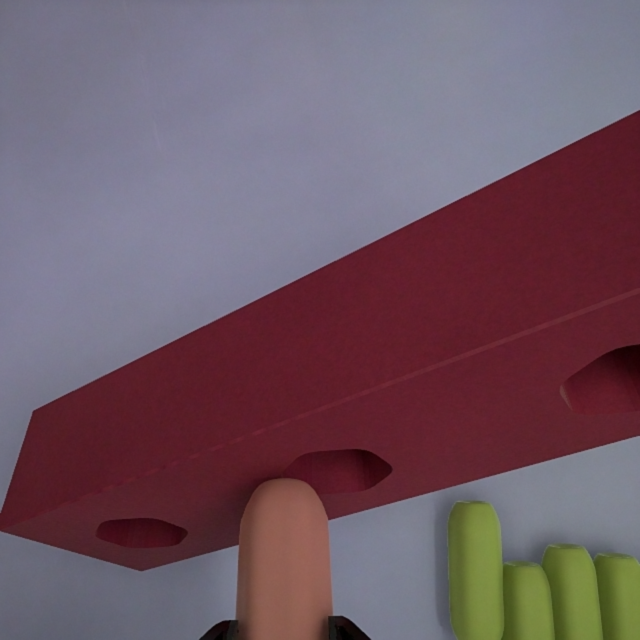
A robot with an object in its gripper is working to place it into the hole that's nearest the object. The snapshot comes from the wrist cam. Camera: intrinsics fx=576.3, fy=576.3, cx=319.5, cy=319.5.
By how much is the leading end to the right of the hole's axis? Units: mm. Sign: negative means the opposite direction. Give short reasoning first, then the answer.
Leading end at [284, 488], hole at [336, 473]
Gap along the axis ≈ 1.2 mm
Pushed straight in, it lands at [284, 483]
Its miss has a component of 52.8 px to the left
Scale that way ≈ 4.11 px/mm
Offset = 52.8 / 4.11 = 12.8 mm
Answer: -12.8
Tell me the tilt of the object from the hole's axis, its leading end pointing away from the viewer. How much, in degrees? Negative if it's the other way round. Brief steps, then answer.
Leading end at [284, 488]
30 mm back along its center line: [284, 623]
If it were straight, that would be at [283, 624]
The difference has a component of 0.7 px toward the viewer
At about 1.04 px/mm, that's 0.7 / 1.04 = 0.7 mm
Its back end leans asin(0.7 / 30) = 1° that way, so its leading end points away from the viewer
Answer: 1
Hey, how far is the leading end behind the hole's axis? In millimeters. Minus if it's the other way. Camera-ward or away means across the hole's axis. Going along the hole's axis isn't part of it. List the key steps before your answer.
Leading end at [284, 488], hole at [336, 473]
Gap along the axis ≈ 1.2 mm
Pushed straight in, it lands at [284, 483]
Its miss has a component of 9.1 px away from the viewer
Scale that way ≈ 1.7 px/mm
Offset = 9.1 / 1.7 = 5.4 mm
Answer: 5.4
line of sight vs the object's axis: 66°
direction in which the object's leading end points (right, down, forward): [-0.04, -0.76, 0.64]
